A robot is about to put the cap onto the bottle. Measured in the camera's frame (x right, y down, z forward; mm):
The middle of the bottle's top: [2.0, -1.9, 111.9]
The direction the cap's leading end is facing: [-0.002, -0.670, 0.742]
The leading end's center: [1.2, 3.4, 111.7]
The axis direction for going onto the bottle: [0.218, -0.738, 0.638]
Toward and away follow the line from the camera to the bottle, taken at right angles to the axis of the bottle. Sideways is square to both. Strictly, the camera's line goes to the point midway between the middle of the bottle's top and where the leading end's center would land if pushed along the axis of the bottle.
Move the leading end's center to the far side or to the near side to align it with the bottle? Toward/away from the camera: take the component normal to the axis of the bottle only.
near side
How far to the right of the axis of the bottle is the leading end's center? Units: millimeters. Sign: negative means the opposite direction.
0.7
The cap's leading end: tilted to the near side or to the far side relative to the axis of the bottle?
far side
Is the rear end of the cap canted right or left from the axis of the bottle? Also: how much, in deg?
11° right
